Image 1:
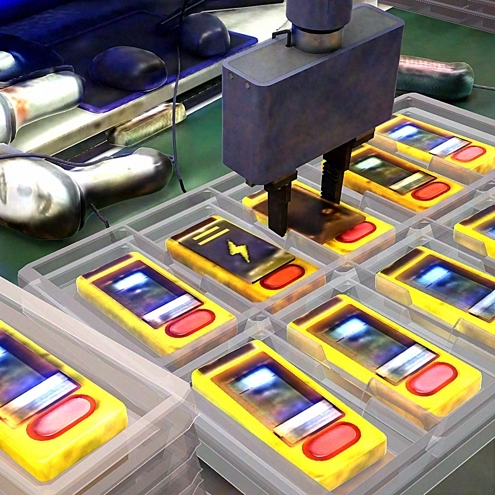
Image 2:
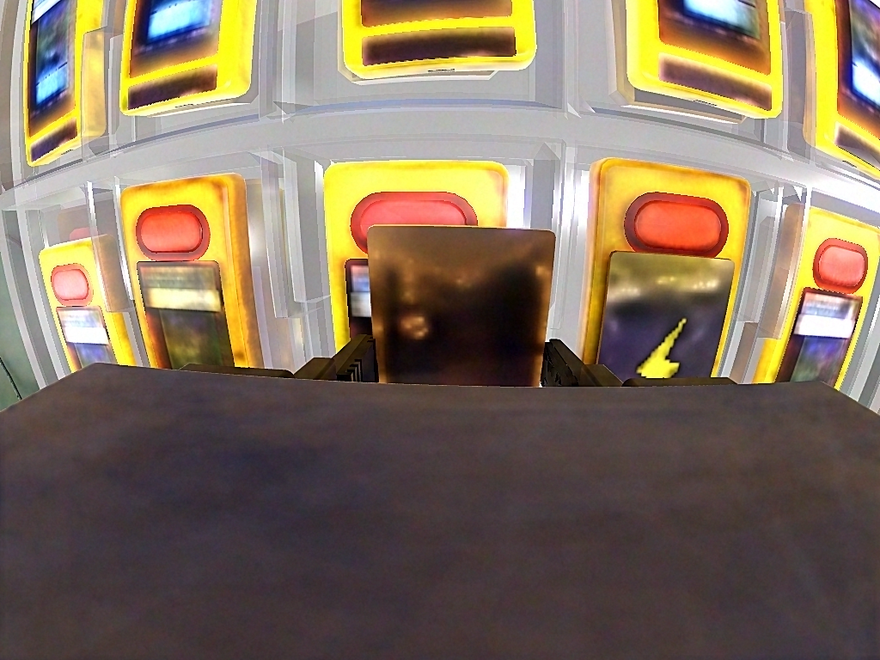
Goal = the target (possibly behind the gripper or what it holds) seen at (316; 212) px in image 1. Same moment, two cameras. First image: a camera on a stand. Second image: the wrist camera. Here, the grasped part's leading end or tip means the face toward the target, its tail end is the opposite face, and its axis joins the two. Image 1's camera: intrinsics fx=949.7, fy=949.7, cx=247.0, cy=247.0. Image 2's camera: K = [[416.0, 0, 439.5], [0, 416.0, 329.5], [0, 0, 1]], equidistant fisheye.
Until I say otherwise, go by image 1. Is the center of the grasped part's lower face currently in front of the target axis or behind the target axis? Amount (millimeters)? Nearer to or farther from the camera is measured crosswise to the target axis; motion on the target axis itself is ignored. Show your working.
Image 1: leading end at (305, 214), target at (316, 212)
Image 2: leading end at (458, 359), target at (414, 356)
Let g be the gap along the axis, d the offset away from image 1's camera, and s the offset to the right in image 1
s ≈ -9.1 mm
In image 1 it looks -1.7 mm out along the axis: 0.86 g + 0.5 d = -1.7
In image 2 it looks -3.5 mm out along the axis: 0.47 g + 0.78 d - 0.41 s = -3.5
Solving: g = 5.3 mm, d = -12.4 mm
=> In front, 12.4 mm
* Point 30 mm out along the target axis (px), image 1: (316, 180)
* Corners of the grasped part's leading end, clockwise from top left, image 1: (245, 209), (292, 186), (367, 219), (319, 246)
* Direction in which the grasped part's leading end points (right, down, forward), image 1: [0.07, 0.85, 0.53]
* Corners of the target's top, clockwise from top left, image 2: (320, 164), (509, 163), (486, 495), (352, 484)
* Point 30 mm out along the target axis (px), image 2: (399, 404)
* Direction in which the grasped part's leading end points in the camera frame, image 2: [0.07, -0.42, 0.91]
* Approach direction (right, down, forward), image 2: [0.09, -0.39, 0.92]
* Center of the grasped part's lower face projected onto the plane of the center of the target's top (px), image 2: (458, 352)
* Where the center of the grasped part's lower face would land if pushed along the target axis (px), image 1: (305, 220)
